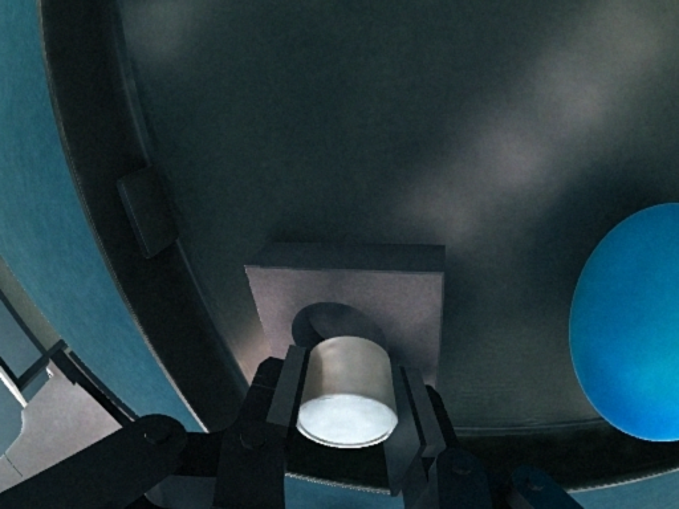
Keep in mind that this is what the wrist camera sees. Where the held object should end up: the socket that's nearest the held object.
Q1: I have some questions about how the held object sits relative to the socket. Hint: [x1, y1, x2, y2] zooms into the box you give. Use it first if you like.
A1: [270, 230, 510, 470]
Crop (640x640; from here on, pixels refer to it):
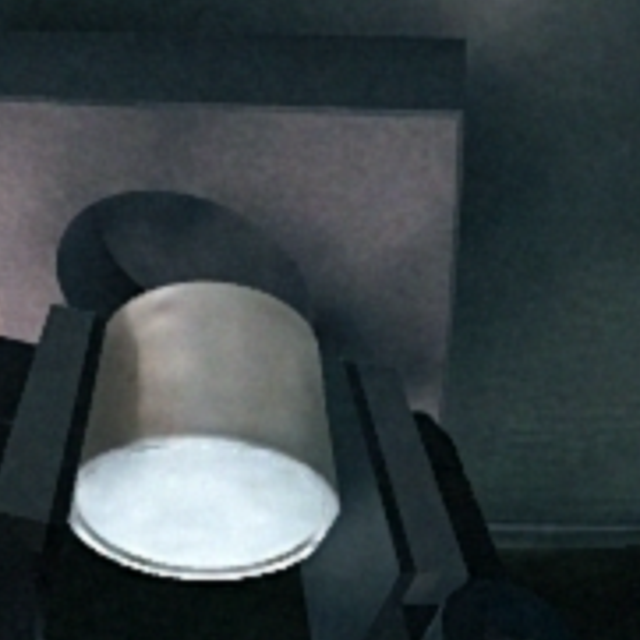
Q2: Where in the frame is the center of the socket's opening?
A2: [180, 298]
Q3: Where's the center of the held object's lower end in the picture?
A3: [208, 357]
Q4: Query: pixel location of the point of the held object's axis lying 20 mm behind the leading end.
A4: [201, 489]
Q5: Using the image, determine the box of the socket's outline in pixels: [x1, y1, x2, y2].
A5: [56, 190, 312, 388]
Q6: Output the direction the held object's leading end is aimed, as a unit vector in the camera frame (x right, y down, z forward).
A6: [0.06, -0.49, 0.87]
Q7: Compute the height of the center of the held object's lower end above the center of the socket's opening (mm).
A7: 6 mm
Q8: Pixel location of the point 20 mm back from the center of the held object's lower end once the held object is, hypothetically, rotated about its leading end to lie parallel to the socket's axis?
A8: [160, 482]
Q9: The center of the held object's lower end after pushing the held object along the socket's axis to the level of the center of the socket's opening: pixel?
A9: [220, 326]
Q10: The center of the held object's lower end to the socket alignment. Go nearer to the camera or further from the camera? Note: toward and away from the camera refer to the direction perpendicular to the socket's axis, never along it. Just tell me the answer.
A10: nearer
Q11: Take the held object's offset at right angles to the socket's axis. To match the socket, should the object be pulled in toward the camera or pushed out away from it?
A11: Pulled in
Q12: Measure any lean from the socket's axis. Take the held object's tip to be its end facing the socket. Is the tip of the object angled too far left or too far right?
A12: Too far left
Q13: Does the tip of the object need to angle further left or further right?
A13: Further right
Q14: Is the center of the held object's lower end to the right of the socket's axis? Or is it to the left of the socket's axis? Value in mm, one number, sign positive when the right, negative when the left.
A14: 6
